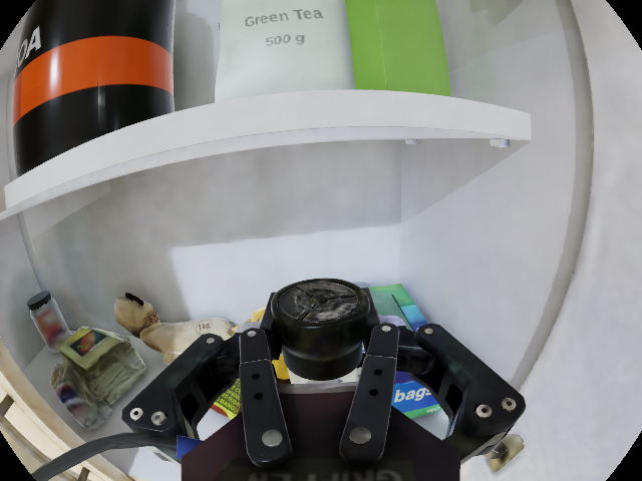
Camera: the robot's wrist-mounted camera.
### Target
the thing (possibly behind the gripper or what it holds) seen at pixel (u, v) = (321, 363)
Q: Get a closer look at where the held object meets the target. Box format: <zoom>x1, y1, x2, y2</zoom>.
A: <zoom>250, 270, 410, 430</zoom>
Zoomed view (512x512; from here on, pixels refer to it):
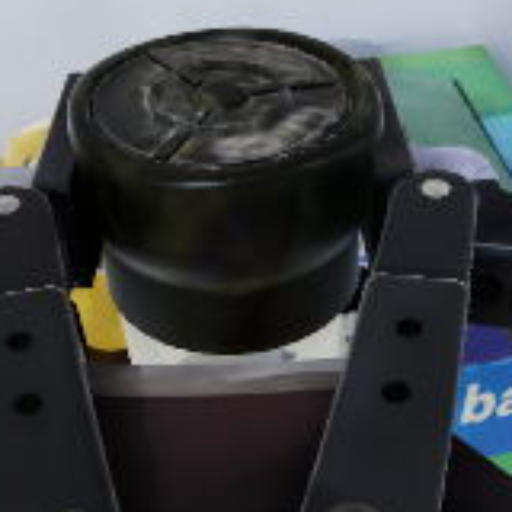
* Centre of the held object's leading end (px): [232, 269]
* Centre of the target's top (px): [228, 299]
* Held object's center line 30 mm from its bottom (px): [222, 137]
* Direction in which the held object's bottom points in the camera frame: [0.06, 0.96, 0.29]
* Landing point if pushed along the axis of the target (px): [234, 284]
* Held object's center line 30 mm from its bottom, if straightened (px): [220, 143]

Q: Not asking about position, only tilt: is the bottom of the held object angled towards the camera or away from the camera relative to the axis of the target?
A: Towards

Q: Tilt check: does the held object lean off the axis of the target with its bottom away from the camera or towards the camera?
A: Towards

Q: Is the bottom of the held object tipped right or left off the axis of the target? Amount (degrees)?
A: Left, 1 deg

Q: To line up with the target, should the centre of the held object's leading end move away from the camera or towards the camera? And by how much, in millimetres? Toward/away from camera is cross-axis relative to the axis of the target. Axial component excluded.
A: Towards, 3.7 mm

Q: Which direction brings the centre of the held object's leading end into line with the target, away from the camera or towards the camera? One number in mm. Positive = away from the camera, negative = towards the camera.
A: -3.7
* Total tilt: 4 deg
